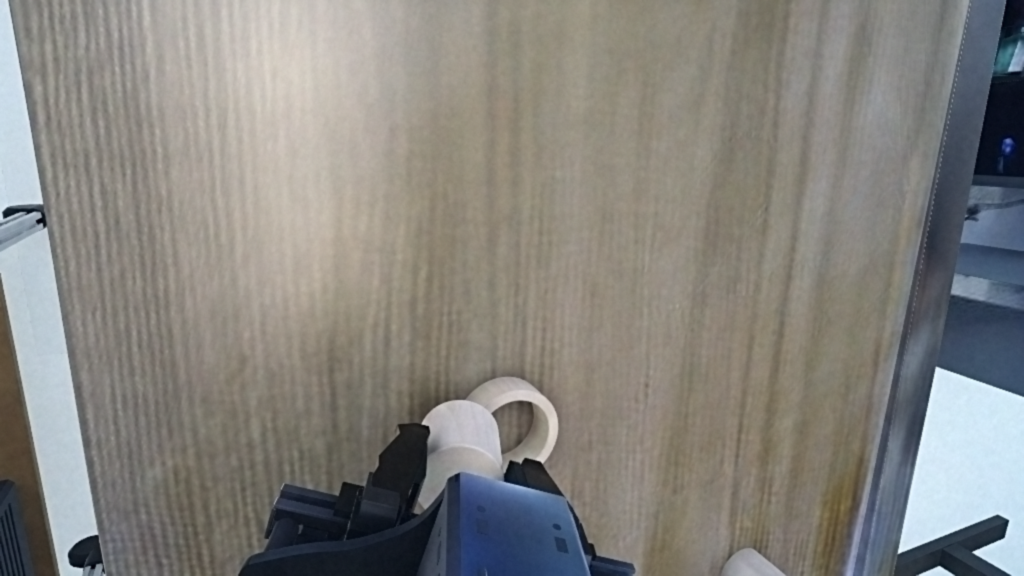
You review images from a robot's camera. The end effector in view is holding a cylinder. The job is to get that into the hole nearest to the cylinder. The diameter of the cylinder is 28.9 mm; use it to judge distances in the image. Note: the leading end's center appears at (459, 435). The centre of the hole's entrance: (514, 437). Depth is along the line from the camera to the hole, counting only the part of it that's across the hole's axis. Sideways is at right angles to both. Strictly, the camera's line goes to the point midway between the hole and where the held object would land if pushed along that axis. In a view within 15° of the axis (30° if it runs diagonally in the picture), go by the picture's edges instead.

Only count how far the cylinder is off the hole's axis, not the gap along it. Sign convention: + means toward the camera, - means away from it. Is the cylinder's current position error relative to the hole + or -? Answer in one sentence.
The error is +.
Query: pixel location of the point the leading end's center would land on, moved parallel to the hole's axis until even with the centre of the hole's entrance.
(450, 423)
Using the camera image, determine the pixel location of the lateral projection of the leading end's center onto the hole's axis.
(524, 449)
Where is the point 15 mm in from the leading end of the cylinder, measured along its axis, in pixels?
(459, 458)
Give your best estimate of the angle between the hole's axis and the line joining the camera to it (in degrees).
37.4
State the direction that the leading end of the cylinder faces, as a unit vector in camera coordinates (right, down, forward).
[-0.09, -0.29, 0.95]
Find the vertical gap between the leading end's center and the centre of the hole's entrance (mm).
9.9
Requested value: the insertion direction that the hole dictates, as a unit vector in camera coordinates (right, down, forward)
[-0.41, -0.24, 0.88]
